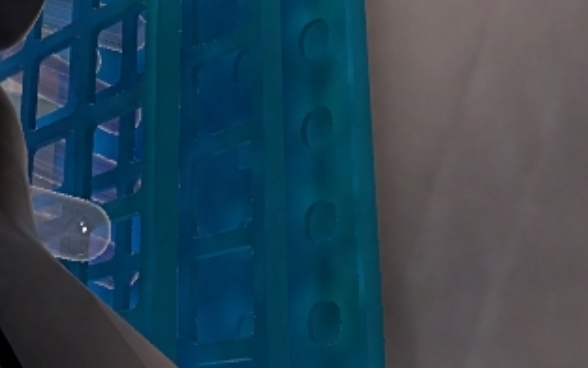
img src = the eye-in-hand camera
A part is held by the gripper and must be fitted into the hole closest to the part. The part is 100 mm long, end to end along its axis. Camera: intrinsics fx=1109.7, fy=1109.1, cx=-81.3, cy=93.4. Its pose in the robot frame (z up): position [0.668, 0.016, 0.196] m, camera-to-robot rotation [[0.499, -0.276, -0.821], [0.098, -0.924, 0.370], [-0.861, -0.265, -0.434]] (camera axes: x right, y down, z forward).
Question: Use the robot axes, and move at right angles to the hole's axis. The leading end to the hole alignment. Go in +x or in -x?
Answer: -x
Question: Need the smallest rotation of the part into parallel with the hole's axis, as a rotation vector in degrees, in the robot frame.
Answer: [0, 1, 0]
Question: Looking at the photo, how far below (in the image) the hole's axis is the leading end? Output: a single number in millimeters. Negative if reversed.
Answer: -5.3
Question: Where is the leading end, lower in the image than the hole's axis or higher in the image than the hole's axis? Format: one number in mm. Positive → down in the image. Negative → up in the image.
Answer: -5.3
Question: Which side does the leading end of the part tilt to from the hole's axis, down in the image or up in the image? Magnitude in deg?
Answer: Up, 1°
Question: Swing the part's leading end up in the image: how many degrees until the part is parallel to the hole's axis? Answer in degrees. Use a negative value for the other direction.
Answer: -1
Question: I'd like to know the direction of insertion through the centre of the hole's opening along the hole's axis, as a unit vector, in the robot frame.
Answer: [0.00, 0.00, -1.00]
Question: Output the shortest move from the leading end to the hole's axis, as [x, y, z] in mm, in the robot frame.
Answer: [-1.7, -5.0, 0.0]
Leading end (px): (104, 236)
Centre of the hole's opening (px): (107, 265)
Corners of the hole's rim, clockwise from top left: (80, 227), (140, 210), (137, 308), (76, 319)
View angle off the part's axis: 54°
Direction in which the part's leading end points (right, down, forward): [0.87, 0.26, 0.42]
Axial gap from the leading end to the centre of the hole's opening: 2.4 mm
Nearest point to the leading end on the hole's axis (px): (98, 263)
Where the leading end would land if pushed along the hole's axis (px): (114, 239)
